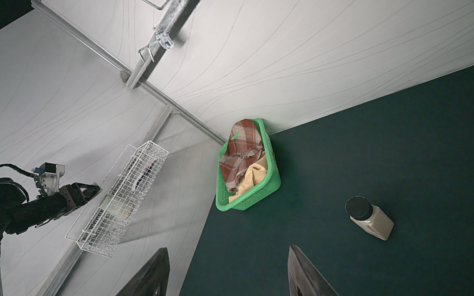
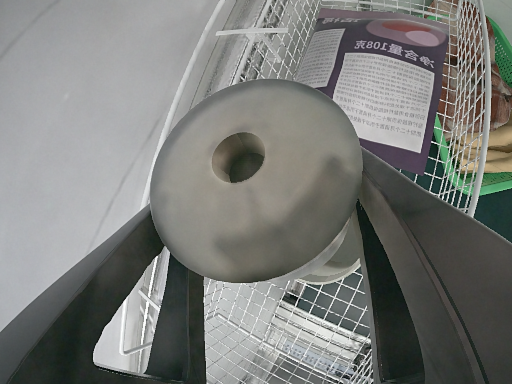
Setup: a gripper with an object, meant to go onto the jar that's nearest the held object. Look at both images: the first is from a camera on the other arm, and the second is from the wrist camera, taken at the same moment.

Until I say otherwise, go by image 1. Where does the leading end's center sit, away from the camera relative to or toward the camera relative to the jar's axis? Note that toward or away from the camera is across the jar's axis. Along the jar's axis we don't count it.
away

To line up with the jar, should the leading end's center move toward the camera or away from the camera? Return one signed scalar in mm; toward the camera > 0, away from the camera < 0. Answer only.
11.1

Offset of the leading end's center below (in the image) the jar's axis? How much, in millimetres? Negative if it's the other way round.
-5.4

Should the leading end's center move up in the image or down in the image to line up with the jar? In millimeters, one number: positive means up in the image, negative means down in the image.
-5.4
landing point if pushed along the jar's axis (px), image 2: [298, 209]
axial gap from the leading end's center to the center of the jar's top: 24.6 mm
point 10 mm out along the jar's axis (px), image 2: [309, 233]

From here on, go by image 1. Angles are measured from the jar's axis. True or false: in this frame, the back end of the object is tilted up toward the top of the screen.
True
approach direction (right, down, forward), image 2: [0.47, 0.09, 0.88]
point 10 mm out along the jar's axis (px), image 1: [99, 198]
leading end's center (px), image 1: [95, 195]
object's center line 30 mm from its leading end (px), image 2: [247, 169]
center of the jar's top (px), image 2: [315, 231]
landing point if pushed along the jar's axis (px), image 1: [103, 198]
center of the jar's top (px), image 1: [103, 200]
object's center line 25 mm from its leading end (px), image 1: [89, 189]
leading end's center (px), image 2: [276, 207]

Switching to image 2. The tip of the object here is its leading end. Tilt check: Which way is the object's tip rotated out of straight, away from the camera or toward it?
The tip is rotated 11° away from the camera.

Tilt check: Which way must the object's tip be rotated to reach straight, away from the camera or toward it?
The tip must be rotated 11° toward the camera.
